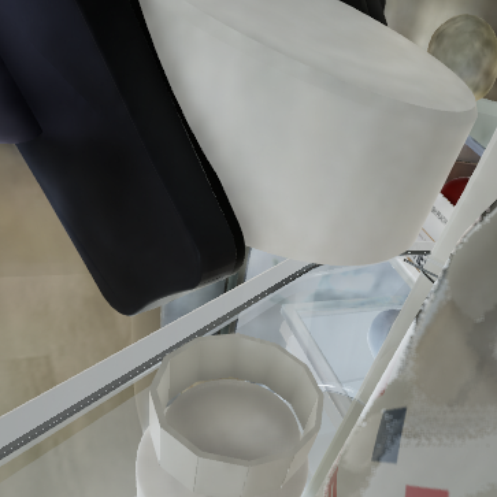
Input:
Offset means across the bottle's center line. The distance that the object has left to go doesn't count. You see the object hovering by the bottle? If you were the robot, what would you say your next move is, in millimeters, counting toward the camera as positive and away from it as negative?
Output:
+1.8 mm

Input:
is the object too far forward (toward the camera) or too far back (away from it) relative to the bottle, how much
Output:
too far back, 1.8 mm

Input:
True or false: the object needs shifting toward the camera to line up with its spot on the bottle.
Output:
True

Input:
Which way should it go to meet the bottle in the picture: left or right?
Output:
Right

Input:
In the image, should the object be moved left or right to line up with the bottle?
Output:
Right
